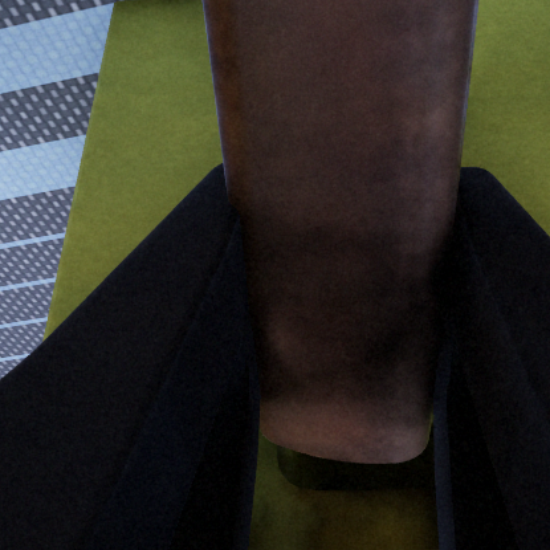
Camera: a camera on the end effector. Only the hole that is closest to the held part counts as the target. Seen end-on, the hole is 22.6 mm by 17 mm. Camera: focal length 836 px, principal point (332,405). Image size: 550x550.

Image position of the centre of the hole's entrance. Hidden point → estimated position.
(386,414)
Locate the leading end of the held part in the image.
(344,422)
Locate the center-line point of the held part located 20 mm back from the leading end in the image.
(343,284)
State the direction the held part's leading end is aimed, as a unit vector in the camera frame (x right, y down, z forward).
[0.02, 0.59, 0.81]
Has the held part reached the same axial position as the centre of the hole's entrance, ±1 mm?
yes
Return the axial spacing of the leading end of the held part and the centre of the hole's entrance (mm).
0.8
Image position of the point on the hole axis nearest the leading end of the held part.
(386,410)
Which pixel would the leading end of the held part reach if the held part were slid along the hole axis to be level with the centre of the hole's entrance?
(345,426)
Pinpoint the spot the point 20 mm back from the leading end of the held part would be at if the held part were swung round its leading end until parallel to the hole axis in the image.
(324,303)
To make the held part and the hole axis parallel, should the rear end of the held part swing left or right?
left
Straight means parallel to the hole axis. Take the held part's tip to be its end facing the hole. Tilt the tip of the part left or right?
Right
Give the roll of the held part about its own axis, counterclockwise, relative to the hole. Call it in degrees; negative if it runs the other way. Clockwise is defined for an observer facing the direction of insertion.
-11
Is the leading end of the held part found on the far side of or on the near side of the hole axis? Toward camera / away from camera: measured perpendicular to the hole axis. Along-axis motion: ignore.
near side
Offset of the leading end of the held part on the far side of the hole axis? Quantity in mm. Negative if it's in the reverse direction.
-0.9
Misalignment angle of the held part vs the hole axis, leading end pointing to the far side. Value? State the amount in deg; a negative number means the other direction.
-5
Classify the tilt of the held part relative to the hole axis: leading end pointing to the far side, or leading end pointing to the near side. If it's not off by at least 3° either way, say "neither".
near side
